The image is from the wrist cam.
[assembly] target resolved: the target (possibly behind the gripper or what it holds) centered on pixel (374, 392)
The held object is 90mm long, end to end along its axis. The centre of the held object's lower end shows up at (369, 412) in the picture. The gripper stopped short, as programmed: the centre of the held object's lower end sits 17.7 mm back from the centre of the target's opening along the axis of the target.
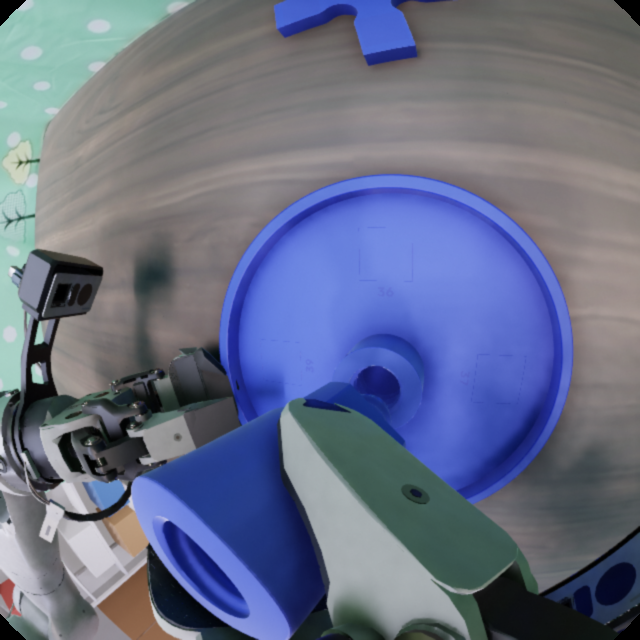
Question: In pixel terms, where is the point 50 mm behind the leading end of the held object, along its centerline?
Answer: (305, 477)

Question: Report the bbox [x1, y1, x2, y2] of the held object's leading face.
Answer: [350, 392, 390, 431]

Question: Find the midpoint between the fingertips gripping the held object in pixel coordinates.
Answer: (269, 455)

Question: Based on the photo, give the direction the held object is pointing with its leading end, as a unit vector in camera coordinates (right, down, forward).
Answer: [0.49, -0.10, 0.87]

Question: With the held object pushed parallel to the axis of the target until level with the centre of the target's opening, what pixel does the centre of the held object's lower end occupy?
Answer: (377, 394)

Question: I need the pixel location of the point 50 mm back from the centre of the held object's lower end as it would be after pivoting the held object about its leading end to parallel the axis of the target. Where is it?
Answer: (328, 495)

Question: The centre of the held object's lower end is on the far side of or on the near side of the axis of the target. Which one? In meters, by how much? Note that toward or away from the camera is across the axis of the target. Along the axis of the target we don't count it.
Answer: far side, 0.0006 m

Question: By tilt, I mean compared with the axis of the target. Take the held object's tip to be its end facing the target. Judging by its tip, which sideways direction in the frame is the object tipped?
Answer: Right

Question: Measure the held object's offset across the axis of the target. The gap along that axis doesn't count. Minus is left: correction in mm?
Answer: -2.0 mm

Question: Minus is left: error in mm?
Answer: 2.0 mm

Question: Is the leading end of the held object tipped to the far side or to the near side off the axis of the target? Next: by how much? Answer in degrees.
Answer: far side, 1.8°

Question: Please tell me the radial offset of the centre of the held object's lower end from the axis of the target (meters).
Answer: 0.0021 m
